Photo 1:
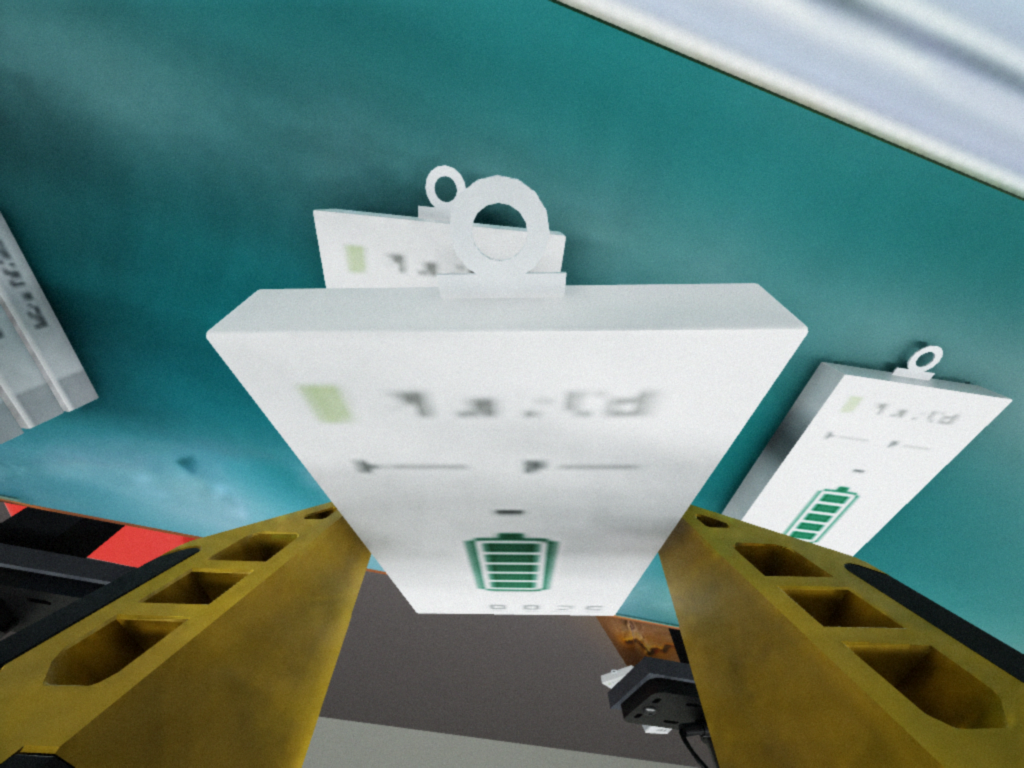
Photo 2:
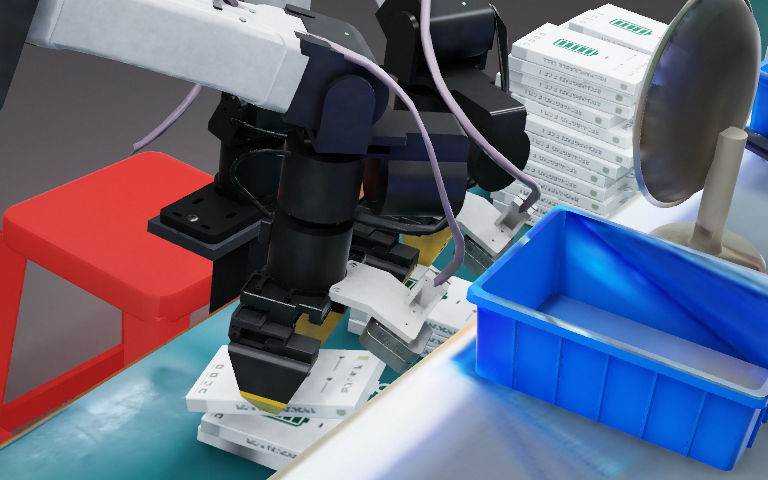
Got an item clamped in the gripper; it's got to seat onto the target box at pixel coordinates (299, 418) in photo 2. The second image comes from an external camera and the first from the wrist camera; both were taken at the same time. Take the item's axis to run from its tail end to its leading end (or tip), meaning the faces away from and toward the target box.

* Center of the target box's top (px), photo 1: (442, 404)
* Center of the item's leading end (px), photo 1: (512, 499)
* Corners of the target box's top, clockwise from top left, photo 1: (310, 207), (568, 234), (522, 523), (363, 510)
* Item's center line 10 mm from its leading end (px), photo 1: (511, 533)
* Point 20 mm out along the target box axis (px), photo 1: (430, 434)
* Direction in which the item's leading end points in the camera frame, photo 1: [0.02, -0.68, 0.74]
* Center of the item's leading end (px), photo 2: (288, 388)
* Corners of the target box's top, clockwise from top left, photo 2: (245, 368), (397, 418), (358, 471), (200, 417)
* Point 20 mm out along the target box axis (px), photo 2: (302, 397)
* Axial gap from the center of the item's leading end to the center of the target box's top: 44.7 mm
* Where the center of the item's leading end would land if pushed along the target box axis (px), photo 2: (283, 437)
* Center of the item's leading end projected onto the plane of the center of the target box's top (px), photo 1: (514, 412)
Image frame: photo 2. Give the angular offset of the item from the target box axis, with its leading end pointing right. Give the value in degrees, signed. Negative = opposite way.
13
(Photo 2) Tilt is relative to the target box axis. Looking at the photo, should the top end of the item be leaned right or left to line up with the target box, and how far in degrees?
Right, 13°
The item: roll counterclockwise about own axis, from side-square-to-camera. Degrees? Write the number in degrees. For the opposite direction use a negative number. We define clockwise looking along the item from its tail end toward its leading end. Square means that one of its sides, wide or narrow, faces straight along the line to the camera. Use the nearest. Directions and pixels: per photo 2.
-23
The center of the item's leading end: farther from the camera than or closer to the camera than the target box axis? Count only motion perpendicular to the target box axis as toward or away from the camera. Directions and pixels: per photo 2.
Closer
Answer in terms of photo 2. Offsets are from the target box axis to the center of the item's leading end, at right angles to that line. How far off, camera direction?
26.7 mm too close to the camera.
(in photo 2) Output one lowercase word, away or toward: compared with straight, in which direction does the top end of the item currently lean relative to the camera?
away
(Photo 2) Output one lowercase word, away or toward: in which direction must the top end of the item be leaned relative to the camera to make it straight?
toward
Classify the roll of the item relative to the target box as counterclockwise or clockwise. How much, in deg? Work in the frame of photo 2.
Counterclockwise, 6°
